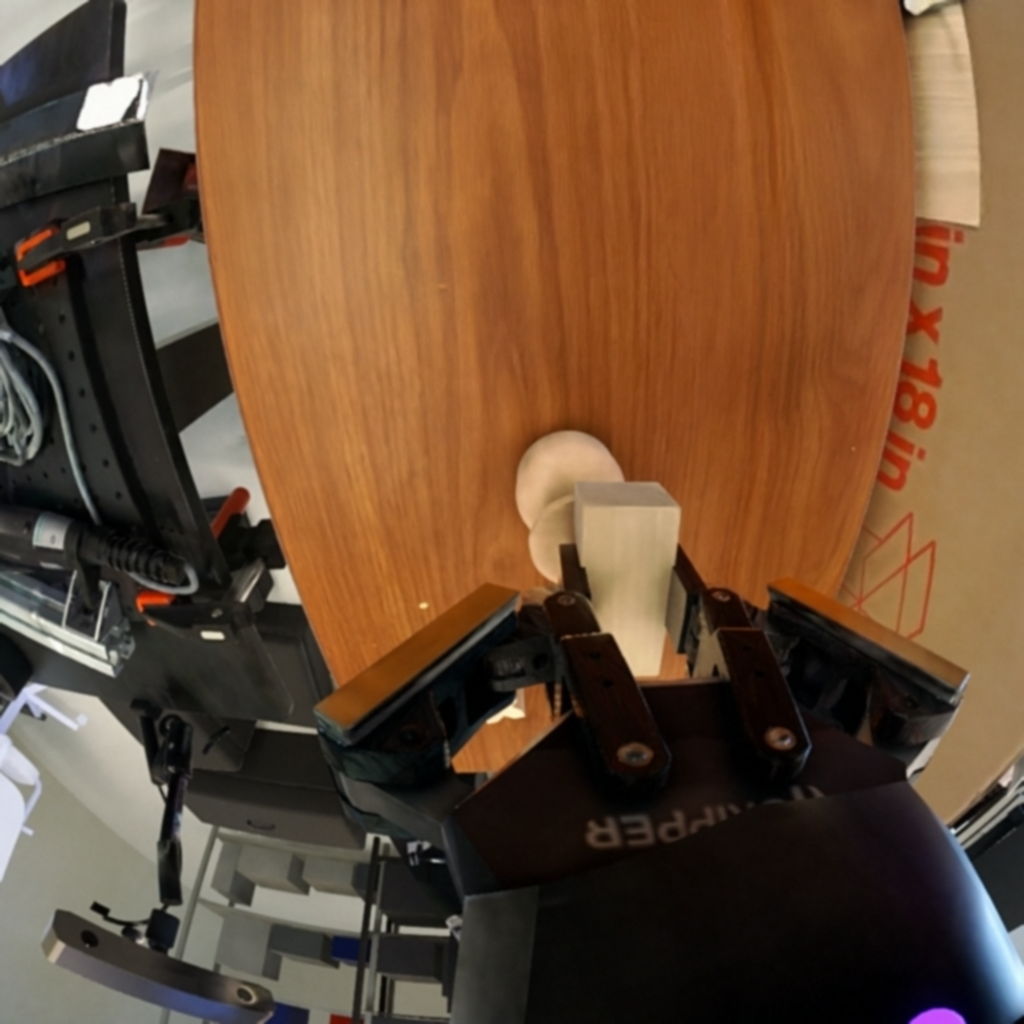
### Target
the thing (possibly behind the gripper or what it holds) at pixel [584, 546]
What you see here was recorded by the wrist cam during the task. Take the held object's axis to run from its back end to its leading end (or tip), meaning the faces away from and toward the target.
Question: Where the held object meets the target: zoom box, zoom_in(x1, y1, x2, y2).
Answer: zoom_in(520, 440, 780, 700)
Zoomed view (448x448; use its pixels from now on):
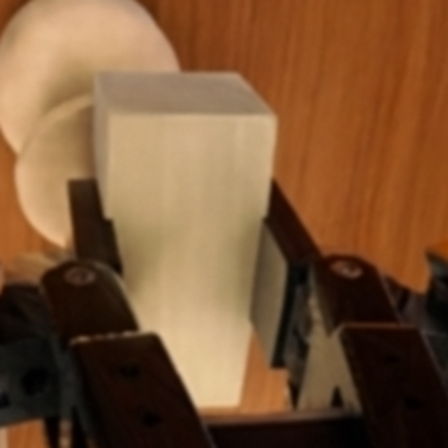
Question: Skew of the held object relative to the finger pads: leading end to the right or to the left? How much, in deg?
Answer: 0°
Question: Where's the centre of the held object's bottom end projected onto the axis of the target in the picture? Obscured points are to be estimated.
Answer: (116, 204)
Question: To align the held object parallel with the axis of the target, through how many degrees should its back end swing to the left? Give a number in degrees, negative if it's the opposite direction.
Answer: 0
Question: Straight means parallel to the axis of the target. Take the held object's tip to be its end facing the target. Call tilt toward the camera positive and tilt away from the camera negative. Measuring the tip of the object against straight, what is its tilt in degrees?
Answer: -13°
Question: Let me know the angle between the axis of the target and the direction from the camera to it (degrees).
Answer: 36°
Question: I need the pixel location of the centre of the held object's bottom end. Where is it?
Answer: (159, 210)
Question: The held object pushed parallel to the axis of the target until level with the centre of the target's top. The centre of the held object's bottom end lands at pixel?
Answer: (152, 189)
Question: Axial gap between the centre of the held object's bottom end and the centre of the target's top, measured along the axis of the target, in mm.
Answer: 7.9 mm
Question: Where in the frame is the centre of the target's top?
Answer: (111, 182)
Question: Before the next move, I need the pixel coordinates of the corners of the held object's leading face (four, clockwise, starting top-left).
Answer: (94, 70), (238, 72), (212, 331), (85, 332)
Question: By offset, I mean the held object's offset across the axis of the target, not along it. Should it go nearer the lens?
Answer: Yes
